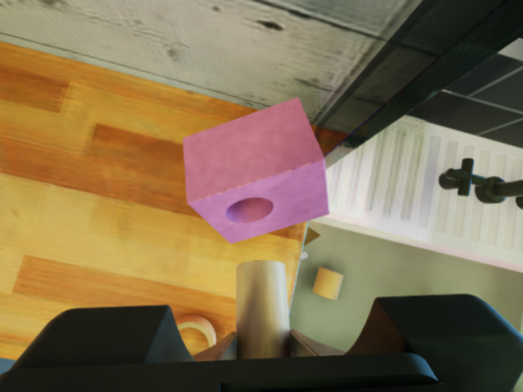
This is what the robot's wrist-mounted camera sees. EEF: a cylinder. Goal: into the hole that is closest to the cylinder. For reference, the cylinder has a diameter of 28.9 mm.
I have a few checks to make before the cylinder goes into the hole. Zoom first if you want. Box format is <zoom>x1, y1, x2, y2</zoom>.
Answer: <zoom>140, 130, 390, 380</zoom>
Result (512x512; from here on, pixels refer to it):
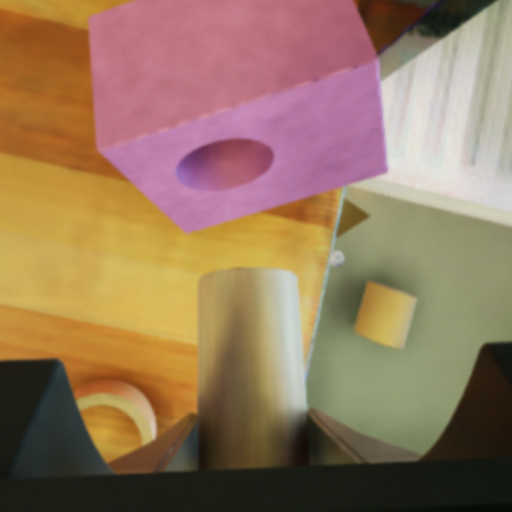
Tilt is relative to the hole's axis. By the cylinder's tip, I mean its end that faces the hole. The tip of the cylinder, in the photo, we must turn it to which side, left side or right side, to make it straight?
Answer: left
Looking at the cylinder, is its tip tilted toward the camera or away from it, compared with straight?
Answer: toward
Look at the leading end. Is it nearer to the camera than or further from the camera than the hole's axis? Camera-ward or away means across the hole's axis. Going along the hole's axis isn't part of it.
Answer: Further
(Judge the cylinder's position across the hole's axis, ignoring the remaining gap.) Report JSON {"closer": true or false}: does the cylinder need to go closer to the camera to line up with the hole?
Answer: {"closer": true}
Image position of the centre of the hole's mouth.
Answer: (225, 166)
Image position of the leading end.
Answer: (247, 277)
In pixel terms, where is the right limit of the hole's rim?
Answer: (273, 156)
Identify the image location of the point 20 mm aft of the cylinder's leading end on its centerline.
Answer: (250, 350)
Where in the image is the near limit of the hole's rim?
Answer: (219, 140)
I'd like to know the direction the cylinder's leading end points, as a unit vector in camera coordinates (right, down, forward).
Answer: [-0.04, -0.90, 0.44]
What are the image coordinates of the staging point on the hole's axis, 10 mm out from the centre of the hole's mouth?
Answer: (231, 195)
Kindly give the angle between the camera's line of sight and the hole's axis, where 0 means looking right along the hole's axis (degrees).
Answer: 61°
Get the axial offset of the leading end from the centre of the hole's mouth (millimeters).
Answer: 31.2 mm
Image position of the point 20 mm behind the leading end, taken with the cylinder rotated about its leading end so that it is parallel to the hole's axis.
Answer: (262, 347)
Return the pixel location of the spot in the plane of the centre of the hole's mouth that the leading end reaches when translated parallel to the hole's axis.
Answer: (228, 184)
